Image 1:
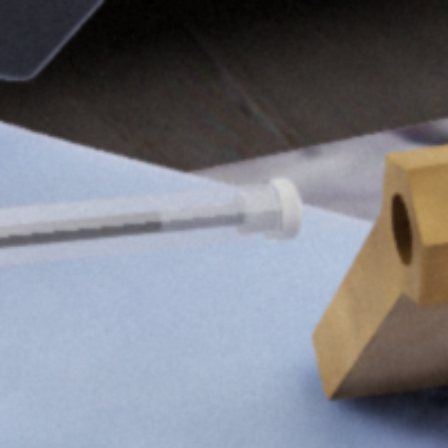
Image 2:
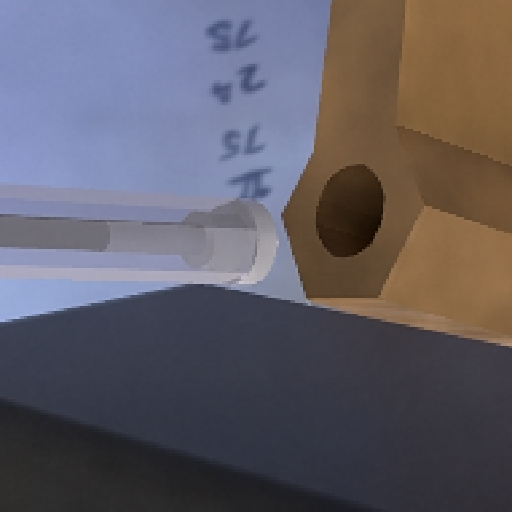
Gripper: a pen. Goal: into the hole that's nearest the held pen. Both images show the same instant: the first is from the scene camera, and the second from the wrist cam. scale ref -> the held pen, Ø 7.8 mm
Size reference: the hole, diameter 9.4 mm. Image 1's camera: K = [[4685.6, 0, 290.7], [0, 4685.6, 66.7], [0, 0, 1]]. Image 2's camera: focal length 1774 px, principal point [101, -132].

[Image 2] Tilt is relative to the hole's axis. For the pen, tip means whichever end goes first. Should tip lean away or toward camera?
toward
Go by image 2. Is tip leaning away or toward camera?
away
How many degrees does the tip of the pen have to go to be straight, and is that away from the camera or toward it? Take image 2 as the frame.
2°, toward the camera
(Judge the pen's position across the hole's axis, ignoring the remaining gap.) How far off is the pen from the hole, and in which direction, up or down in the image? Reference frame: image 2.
5.5 mm down
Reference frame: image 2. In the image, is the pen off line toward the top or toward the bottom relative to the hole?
Toward the bottom
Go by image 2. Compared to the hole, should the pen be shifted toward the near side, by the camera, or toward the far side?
Toward the far side, 4.3 mm.
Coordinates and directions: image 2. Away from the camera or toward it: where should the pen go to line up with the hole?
Away from it
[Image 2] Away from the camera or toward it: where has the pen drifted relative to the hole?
Toward it
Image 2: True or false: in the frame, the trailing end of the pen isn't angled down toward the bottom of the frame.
False
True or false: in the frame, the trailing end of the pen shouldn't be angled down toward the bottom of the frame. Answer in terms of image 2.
True
